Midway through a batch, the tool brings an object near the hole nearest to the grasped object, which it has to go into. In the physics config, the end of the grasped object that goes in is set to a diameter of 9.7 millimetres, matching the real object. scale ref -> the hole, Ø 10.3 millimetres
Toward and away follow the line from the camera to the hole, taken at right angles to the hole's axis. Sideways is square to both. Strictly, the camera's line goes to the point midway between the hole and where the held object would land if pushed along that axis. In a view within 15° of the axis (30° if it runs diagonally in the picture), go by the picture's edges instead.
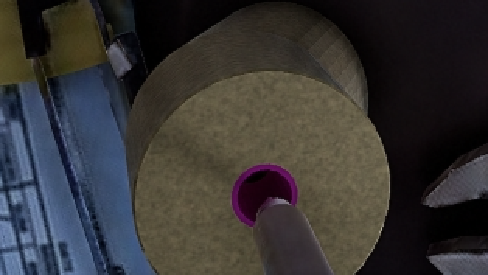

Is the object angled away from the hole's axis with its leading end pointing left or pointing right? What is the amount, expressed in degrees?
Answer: Right, 1°
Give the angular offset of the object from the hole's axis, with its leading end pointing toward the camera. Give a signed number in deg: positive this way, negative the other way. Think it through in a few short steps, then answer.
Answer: Leading end at (269, 200)
30 mm back along its center line: (288, 248)
If it were straight, that would be at (296, 258)
The difference has a component of 13.0 px toward the camera
At about 5.71 px/mm, that's 13.0 / 5.71 = 2.3 mm
Its rear end leans asin(2.3 / 30) = 4° that way, so its leading end points away from the camera
Answer: -4
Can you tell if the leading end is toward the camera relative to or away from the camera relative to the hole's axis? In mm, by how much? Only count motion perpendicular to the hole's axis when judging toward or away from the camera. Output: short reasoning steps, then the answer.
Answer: Leading end at (269, 200), hole at (264, 196)
Gap along the axis ≈ 2.1 mm
Pushed straight in, it lands at (267, 196)
Its miss has a component of 1.4 px away from the camera
Scale that way ≈ 5.0 px/mm
Offset = 1.4 / 5.0 = 0.3 mm
Answer: Away, 0.3 mm
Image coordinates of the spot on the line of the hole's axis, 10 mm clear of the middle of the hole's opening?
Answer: (272, 214)
